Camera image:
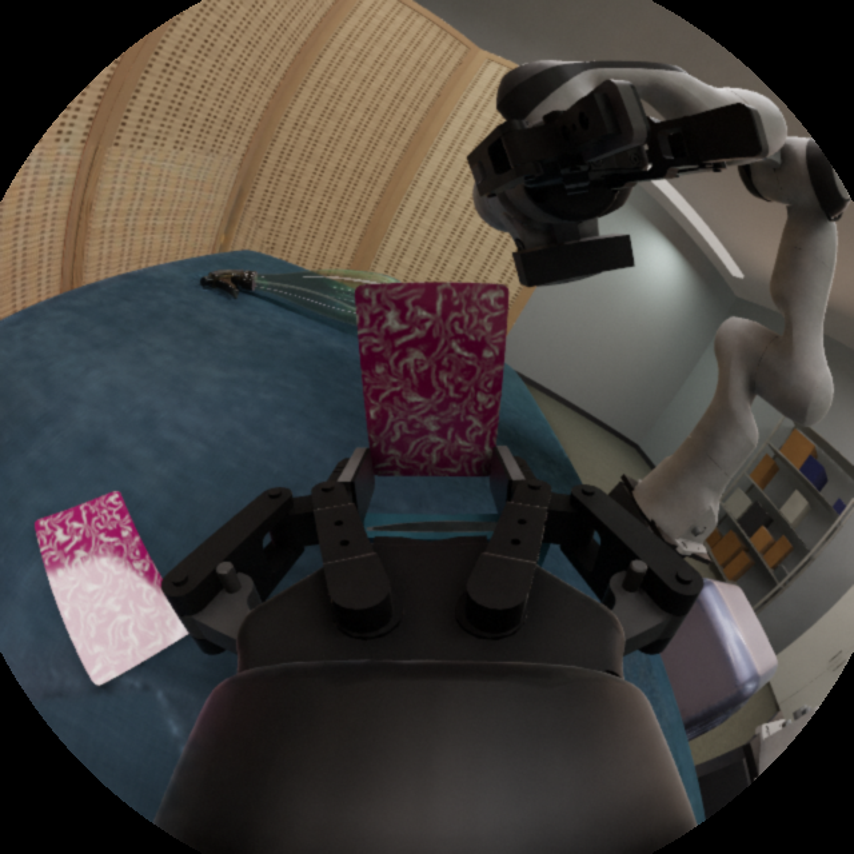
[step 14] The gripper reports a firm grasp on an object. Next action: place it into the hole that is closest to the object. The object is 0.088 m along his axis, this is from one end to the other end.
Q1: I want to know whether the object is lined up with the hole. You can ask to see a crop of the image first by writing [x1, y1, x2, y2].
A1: [240, 230, 640, 630]
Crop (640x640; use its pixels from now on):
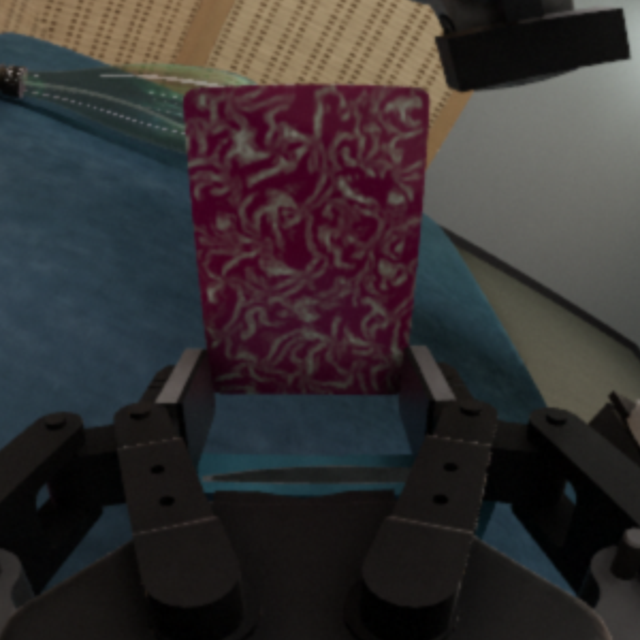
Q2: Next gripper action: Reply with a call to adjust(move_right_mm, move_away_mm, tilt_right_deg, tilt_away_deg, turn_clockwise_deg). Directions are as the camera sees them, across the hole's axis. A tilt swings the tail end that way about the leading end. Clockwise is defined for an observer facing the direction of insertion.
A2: adjust(7.4, -29.9, 0, 0, 0)
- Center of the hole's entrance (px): (332, 474)
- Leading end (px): (307, 394)
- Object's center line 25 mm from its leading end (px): (307, 322)
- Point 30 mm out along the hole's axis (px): (336, 383)
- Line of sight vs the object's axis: 51 degrees
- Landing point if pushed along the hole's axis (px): (307, 400)
